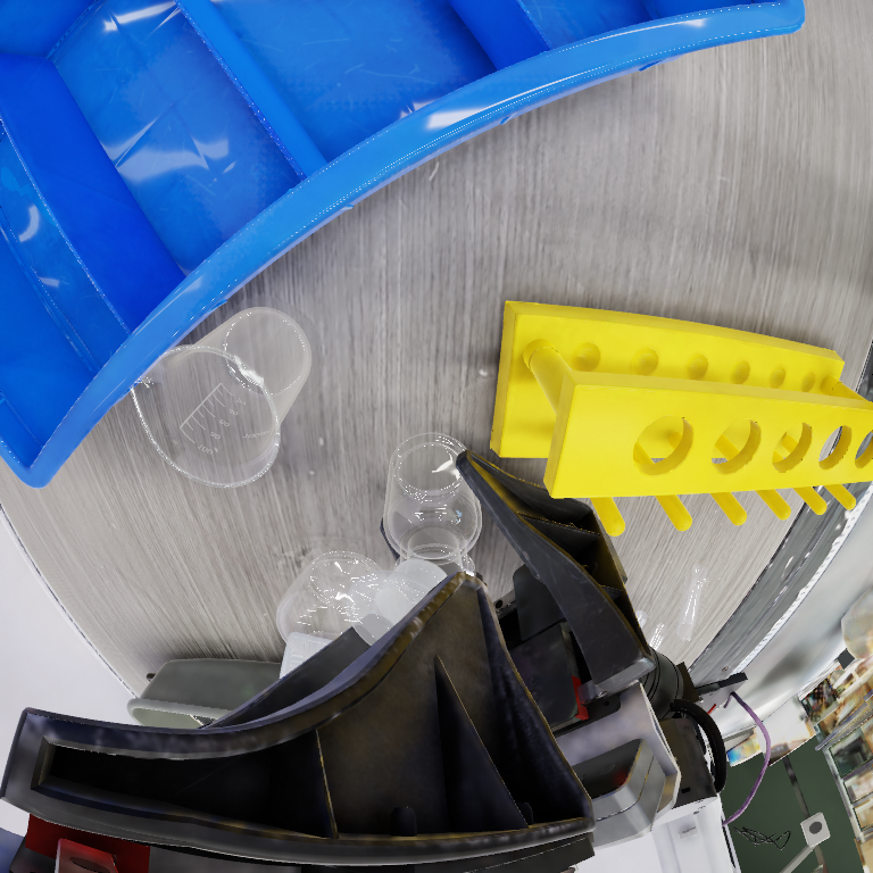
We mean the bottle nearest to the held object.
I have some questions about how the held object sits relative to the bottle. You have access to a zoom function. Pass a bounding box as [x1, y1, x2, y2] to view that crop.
[350, 470, 520, 640]
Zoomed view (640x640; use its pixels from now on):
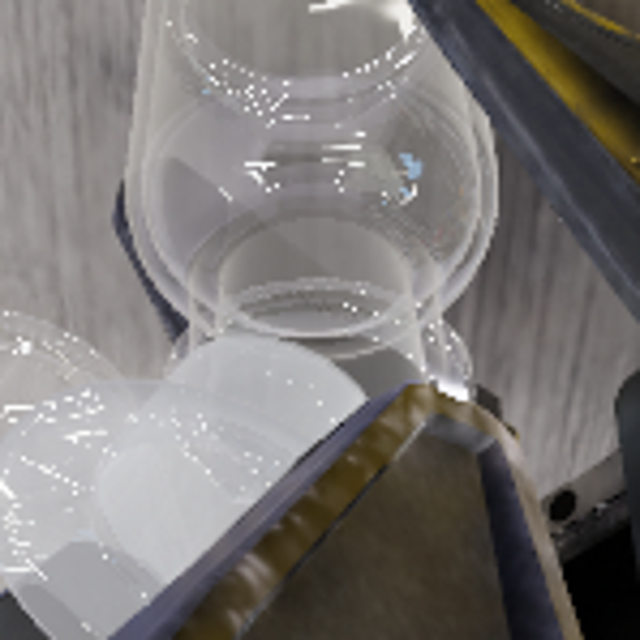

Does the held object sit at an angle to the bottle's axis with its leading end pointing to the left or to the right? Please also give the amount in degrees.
20° right

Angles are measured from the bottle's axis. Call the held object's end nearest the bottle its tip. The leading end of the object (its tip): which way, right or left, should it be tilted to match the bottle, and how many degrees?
Left, 20°
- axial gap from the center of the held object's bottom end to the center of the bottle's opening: 13.5 mm
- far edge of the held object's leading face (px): (270, 508)
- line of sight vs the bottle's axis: 50°
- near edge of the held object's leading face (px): (279, 337)
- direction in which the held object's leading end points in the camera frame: [0.31, -0.32, 0.89]

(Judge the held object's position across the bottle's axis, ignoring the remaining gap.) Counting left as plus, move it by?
-4.4 mm

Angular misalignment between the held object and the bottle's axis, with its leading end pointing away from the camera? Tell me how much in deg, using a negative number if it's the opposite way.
11

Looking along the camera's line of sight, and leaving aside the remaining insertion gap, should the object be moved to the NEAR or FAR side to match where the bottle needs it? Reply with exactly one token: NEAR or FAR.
FAR

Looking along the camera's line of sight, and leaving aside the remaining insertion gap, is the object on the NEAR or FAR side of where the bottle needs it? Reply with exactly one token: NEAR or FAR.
NEAR
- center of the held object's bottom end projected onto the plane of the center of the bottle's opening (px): (273, 324)
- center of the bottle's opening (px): (318, 411)
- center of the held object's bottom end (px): (274, 427)
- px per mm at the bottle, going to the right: 9.5
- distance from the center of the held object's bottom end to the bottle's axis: 14.3 mm
